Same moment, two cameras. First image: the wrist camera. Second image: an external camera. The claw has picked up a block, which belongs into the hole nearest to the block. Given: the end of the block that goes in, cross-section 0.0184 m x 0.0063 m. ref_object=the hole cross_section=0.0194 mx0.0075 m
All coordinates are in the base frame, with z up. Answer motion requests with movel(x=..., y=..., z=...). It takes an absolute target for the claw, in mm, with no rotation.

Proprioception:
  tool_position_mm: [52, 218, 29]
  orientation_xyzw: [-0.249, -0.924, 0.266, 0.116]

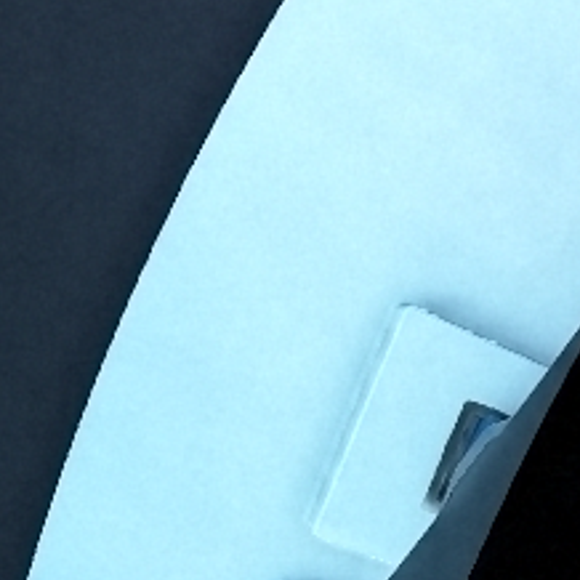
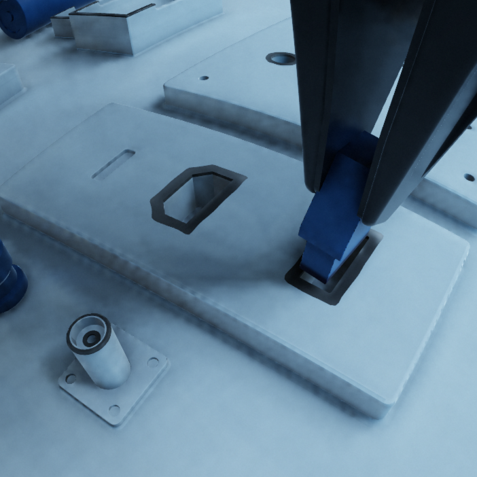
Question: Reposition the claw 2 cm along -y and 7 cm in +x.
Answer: movel(x=122, y=198, z=29)
